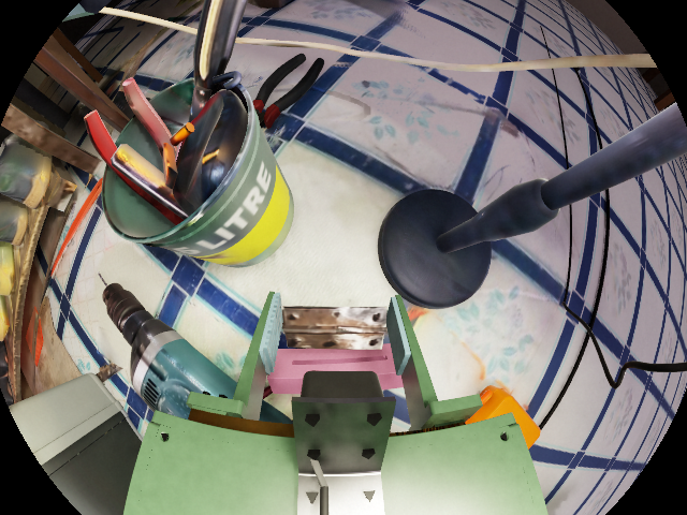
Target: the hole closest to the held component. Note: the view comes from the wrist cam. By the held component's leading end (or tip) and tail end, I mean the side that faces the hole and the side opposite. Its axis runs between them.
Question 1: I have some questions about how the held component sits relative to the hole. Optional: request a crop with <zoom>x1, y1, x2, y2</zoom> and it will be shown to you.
<zoom>220, 200, 420, 400</zoom>
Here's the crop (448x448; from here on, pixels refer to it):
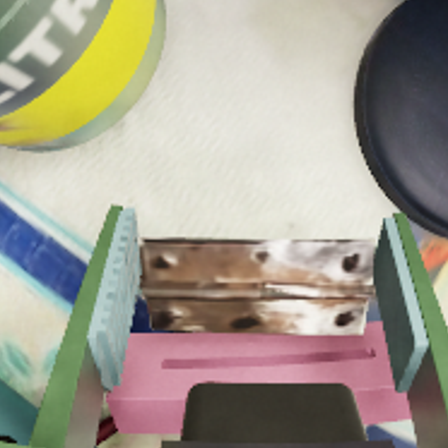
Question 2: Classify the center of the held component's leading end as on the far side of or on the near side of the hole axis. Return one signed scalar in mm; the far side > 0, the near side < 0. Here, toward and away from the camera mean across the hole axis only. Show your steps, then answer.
Leading end at (258, 333), hole at (268, 360)
Gap along the axis ≈ 14.8 mm
Pushed straight in, it lands at (260, 362)
Its miss has a component of 1.4 px to the near side
Scale that way ≈ 2.06 px/mm
Offset = 1.4 / 2.06 = 0.7 mm
=> -0.7
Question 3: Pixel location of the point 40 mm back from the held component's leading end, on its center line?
(264, 238)
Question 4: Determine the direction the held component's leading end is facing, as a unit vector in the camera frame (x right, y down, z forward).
[-0.06, 0.90, 0.43]
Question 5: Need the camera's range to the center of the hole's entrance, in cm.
20.3 cm
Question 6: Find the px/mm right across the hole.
2.9
